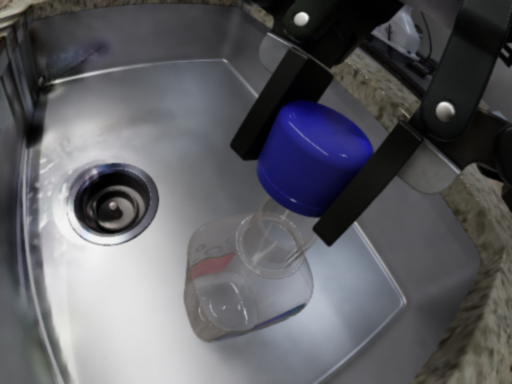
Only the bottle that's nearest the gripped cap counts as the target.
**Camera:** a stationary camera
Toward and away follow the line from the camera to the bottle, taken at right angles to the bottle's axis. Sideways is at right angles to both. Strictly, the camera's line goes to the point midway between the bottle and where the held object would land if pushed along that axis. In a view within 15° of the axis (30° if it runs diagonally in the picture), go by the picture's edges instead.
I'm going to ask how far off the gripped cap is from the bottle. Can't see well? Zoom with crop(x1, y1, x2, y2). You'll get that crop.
crop(230, 70, 430, 270)
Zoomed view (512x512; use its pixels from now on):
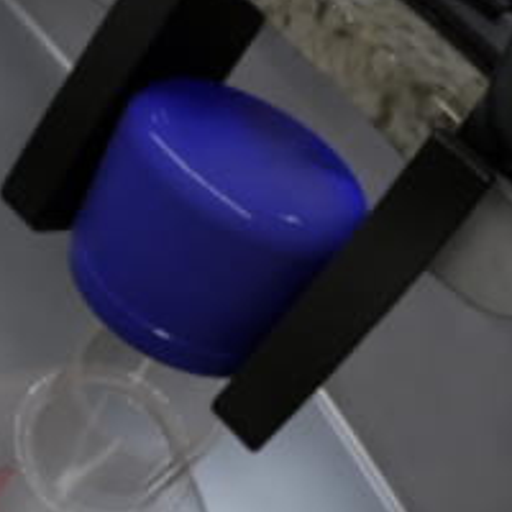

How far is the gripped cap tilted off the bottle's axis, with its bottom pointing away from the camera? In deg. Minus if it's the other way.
-6

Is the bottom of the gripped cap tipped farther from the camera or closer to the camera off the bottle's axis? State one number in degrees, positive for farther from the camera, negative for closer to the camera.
-6

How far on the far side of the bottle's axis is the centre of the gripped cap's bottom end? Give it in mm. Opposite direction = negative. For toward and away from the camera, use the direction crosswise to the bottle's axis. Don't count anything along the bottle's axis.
3

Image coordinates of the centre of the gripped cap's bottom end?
[182, 280]

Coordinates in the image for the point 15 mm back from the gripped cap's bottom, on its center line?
[235, 191]

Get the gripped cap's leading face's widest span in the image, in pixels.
243

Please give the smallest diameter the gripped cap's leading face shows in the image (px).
147

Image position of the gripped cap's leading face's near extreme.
[131, 348]

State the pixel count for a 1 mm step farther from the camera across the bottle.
5.5

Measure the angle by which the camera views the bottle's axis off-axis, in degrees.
39

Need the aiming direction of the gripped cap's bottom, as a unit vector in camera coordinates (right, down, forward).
[-0.30, 0.65, 0.69]

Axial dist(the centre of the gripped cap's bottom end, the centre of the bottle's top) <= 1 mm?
no

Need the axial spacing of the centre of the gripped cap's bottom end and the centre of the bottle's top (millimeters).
16

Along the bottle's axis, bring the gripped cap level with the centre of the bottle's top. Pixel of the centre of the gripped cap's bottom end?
[137, 349]

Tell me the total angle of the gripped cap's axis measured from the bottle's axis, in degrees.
6
